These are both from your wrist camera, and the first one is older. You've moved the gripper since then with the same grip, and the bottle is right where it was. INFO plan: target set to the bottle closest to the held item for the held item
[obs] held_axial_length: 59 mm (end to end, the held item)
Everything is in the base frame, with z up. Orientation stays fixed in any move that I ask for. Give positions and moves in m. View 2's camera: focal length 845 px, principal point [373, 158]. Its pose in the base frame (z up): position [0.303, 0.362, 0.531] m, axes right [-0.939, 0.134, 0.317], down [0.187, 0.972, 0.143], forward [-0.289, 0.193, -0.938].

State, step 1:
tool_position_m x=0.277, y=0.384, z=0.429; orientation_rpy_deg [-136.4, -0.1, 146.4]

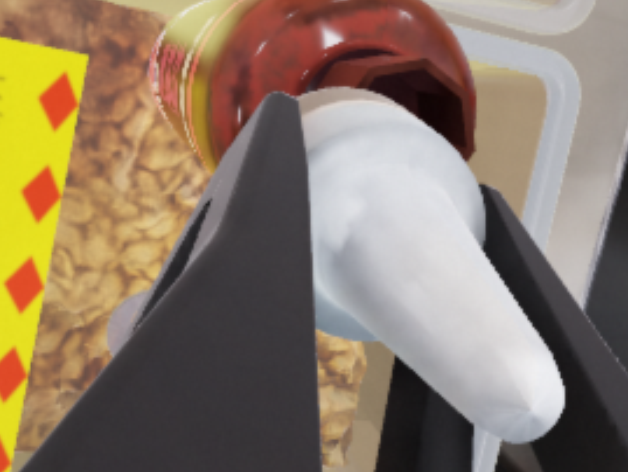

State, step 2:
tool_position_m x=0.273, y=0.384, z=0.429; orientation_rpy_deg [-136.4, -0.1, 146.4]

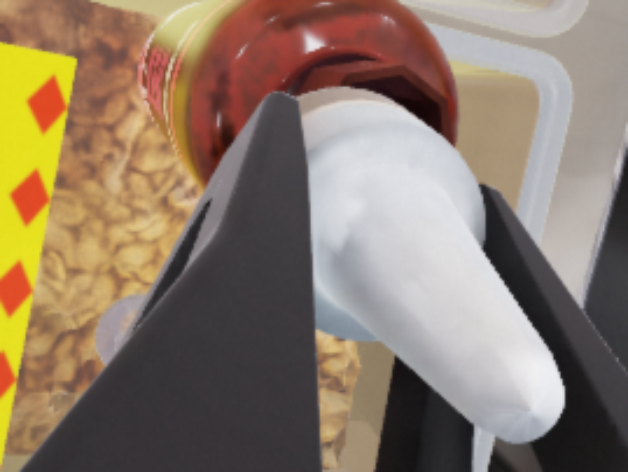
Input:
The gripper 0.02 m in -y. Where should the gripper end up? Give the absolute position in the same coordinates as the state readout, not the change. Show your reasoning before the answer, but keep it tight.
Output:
Now at x=0.273, y=0.384, z=0.429
Move by x=0.000, y=-0.020, z=0.000
x: 0.273 + 0.000 = 0.273
y: 0.384 - 0.020 = 0.364
z: 0.429 + 0.000 = 0.429
Answer: x=0.273, y=0.364, z=0.429
